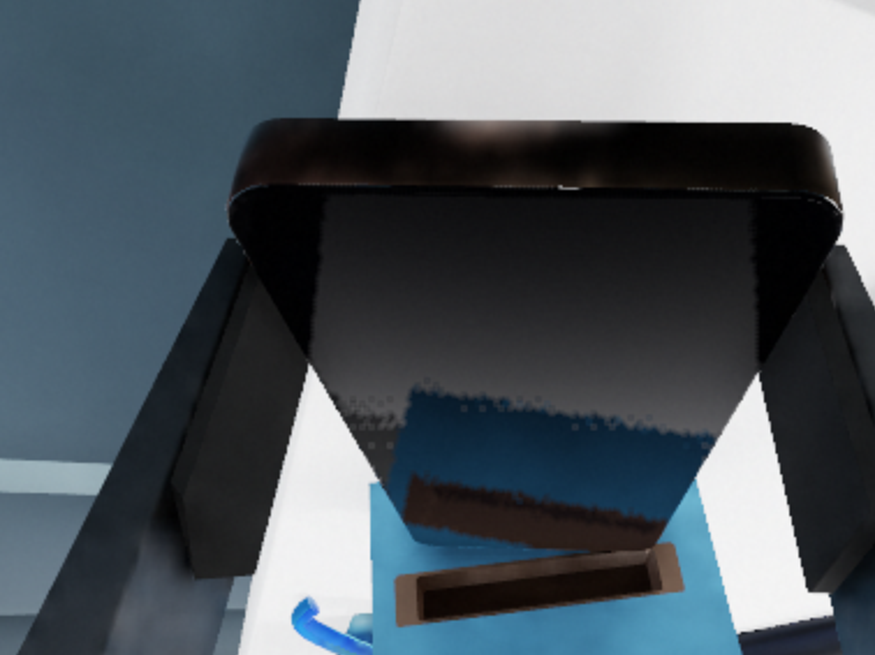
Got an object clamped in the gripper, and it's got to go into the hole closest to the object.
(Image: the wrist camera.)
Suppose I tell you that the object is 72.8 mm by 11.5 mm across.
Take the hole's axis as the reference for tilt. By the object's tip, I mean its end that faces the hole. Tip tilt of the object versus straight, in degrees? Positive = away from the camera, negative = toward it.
+4°
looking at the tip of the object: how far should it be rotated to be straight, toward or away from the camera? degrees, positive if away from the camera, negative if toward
-4°
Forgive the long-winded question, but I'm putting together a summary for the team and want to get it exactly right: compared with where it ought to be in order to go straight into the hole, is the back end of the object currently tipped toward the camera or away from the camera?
Toward
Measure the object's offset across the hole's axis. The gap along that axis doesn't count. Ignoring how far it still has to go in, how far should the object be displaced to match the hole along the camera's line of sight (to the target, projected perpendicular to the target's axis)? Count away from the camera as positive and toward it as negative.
-15.1 mm
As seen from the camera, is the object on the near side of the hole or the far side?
far
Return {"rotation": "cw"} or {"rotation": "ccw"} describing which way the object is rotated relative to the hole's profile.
{"rotation": "cw"}
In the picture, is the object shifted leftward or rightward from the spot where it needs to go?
It's shifted leftward.
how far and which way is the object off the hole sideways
2.1 mm left
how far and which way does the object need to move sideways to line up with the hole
2.1 mm right
